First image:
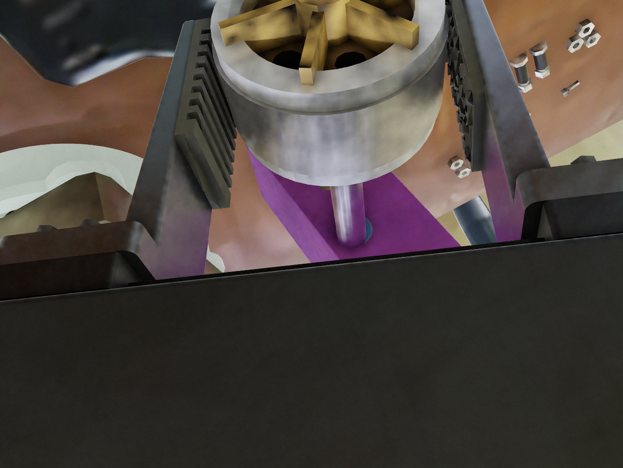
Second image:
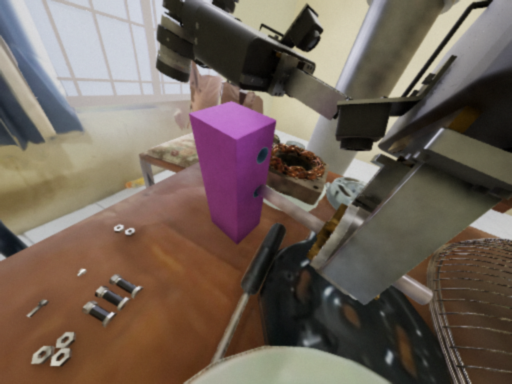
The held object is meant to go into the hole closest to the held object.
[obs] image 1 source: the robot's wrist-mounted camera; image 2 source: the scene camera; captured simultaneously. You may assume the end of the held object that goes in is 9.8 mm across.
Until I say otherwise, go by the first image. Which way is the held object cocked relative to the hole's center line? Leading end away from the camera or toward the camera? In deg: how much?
0°
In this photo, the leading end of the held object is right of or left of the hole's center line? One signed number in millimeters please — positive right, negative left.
-1
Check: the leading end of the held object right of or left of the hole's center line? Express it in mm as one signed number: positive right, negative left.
-1
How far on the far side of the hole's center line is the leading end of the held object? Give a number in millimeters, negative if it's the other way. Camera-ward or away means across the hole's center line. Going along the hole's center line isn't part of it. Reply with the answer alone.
-3
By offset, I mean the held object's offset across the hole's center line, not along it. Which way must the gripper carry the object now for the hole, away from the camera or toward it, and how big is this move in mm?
Away from the camera, 3 mm.
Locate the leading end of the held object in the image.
(352, 236)
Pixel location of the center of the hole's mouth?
(354, 229)
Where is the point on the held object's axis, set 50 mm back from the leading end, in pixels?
(340, 140)
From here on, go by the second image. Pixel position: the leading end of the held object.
(260, 188)
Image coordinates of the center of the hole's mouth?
(258, 191)
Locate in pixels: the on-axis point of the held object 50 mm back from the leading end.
(312, 223)
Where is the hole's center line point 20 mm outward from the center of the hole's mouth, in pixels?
(276, 204)
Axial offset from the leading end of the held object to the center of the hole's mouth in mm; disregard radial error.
0 mm
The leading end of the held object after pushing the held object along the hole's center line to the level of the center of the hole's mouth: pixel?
(259, 188)
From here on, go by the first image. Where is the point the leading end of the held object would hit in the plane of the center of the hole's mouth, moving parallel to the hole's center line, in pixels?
(352, 236)
